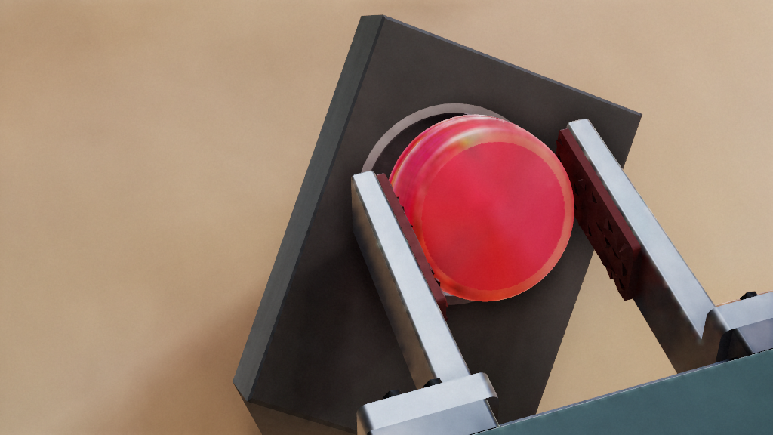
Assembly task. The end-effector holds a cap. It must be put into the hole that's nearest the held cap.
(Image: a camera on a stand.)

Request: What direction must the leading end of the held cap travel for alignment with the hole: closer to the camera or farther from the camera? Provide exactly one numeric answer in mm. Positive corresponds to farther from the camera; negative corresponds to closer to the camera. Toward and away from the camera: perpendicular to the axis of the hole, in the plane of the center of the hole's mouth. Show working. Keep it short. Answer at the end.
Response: Leading end at [470, 203], hole at [453, 204]
Gap along the axis ≈ 3.6 mm
Pushed straight in, it lands at [465, 201]
Its miss has a component of 10.0 px farther from the camera
Scale that way ≈ 4.11 px/mm
Offset = 10.0 / 4.11 = 2.4 mm
So: -2.4
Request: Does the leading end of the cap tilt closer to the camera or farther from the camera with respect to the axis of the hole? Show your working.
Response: If it were straight, the cap would be seen about 18° from end-on
It's seen about 21° from end-on
Its rear end leans 21 - 18 = 3° farther from the camera, so its leading end points closer to the camera
So: Closer
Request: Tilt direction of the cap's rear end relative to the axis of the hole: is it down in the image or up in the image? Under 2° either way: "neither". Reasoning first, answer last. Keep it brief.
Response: Leading end at [470, 203]
10 mm back along its center line: [483, 210]
If it were straight, that would be at [483, 207]
The difference has a component of 3.0 px down in the image
At about 4.46 px/mm, that's 3.0 / 4.46 = 0.7 mm
Its rear end leans asin(0.7 / 10) = 4° that way, so its leading end points up in the image
So: Down
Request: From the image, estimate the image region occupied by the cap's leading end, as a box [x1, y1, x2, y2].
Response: [384, 114, 553, 289]
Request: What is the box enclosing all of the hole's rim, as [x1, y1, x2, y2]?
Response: [364, 112, 540, 295]
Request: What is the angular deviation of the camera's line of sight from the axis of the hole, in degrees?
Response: 17°
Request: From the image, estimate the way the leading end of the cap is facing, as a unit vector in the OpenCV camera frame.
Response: [-0.26, -0.18, 0.95]
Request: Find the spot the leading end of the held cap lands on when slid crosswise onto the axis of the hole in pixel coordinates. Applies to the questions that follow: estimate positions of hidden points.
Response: [458, 206]
